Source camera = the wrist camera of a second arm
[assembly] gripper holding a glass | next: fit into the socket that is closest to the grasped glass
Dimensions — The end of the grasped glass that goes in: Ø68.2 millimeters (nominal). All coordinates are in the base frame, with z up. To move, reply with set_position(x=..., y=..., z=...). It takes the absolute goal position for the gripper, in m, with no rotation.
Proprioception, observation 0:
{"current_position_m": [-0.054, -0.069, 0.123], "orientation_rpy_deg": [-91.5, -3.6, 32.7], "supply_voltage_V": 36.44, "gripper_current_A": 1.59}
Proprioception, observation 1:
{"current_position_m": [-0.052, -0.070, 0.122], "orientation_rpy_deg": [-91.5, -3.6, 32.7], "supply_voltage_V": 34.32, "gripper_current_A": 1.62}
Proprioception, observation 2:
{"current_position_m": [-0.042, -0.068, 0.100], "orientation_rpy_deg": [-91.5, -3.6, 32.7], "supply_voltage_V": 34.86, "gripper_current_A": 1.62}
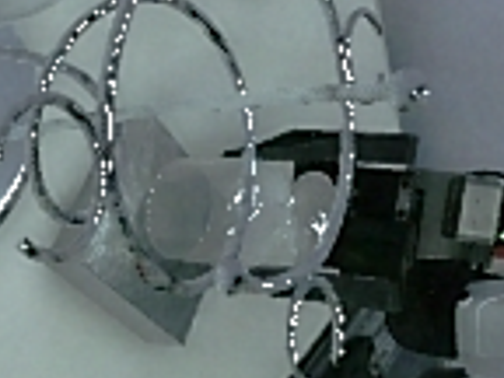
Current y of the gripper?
-0.068 m
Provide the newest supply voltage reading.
34.86 V
